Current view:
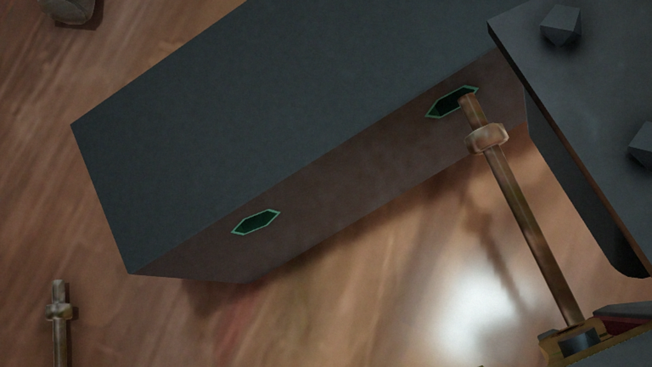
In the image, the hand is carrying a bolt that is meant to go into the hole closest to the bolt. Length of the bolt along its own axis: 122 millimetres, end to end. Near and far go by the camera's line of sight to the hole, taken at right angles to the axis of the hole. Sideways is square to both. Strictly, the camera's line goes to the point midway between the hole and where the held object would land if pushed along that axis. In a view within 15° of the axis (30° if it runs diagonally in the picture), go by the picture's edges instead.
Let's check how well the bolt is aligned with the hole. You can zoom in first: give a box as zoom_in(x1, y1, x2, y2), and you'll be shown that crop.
zoom_in(390, 30, 590, 230)
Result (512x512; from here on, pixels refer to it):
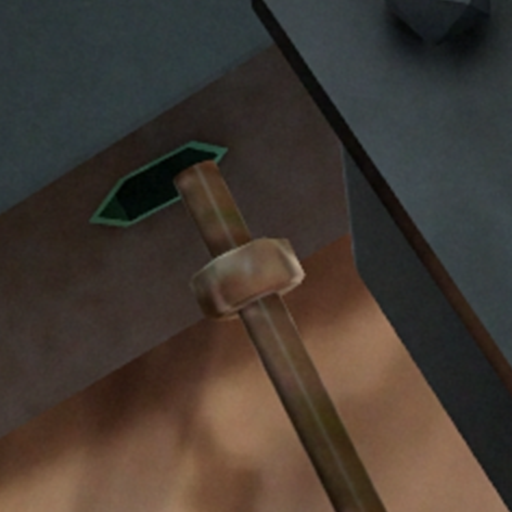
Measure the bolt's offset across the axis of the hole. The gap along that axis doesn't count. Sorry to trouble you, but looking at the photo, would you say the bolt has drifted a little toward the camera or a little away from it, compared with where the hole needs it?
toward
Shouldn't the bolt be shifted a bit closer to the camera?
No
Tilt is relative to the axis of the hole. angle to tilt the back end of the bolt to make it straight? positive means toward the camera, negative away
+7°
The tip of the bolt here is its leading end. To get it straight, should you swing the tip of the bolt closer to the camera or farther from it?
farther
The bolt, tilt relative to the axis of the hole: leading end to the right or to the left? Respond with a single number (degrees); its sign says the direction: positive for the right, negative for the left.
+4
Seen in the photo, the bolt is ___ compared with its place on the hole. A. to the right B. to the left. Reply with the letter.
A
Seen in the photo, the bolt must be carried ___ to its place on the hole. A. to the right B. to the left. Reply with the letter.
B
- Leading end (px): (193, 170)
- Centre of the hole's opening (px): (158, 185)
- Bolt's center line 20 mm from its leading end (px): (280, 347)
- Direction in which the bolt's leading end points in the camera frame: [-0.40, -0.90, 0.18]
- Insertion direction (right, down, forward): [-0.43, -0.85, 0.31]
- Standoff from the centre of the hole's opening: 1.8 mm
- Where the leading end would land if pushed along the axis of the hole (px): (184, 156)
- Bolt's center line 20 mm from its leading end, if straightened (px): (292, 336)
